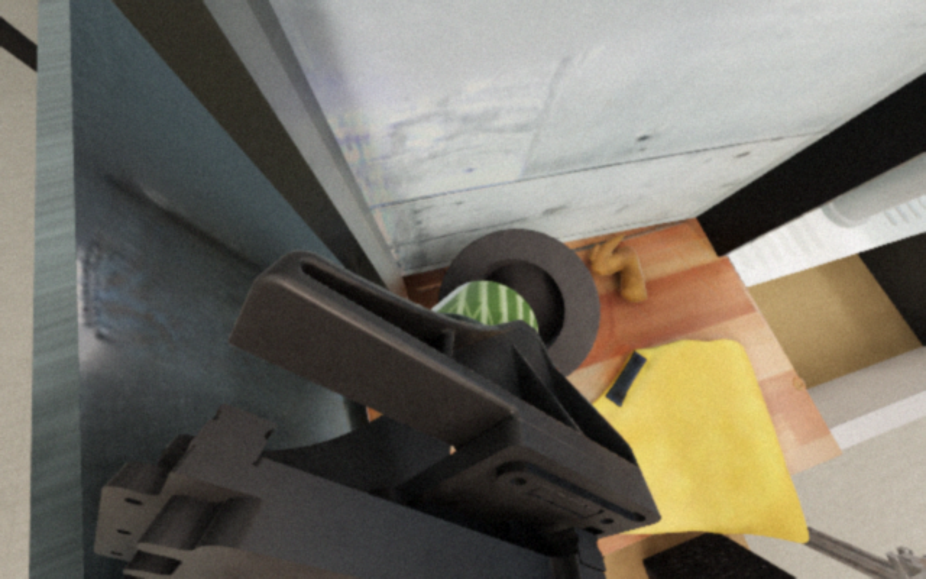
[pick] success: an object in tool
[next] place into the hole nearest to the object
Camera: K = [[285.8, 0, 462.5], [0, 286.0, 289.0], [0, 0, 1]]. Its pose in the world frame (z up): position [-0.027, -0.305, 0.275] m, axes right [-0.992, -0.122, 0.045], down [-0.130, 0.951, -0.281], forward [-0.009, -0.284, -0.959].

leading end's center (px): (486,328)
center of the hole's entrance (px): (510,310)
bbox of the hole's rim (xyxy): [462, 259, 564, 361]
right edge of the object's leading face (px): (538,331)
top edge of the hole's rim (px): (510,258)
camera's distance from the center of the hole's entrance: 19.8 cm
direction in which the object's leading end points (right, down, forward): [0.35, -0.31, 0.88]
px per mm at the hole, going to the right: 1.5
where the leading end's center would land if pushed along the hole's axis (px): (492,325)

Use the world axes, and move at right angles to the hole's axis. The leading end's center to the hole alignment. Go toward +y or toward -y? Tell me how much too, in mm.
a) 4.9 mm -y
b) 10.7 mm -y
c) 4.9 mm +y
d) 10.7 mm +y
b

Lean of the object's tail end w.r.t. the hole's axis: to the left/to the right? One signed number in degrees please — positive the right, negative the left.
-1

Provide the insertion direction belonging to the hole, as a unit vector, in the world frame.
[-0.36, -0.32, -0.88]

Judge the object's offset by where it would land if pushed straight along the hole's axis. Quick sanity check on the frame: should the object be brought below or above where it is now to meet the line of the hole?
Above

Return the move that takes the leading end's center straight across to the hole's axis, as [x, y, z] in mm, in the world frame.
[-10.3, -10.7, 8.2]

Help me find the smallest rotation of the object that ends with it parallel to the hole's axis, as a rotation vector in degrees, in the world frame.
[16, -1, -6]

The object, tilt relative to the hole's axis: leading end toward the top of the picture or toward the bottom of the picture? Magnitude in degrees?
17 degrees up

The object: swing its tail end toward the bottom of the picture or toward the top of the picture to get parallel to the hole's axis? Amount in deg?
17 degrees up
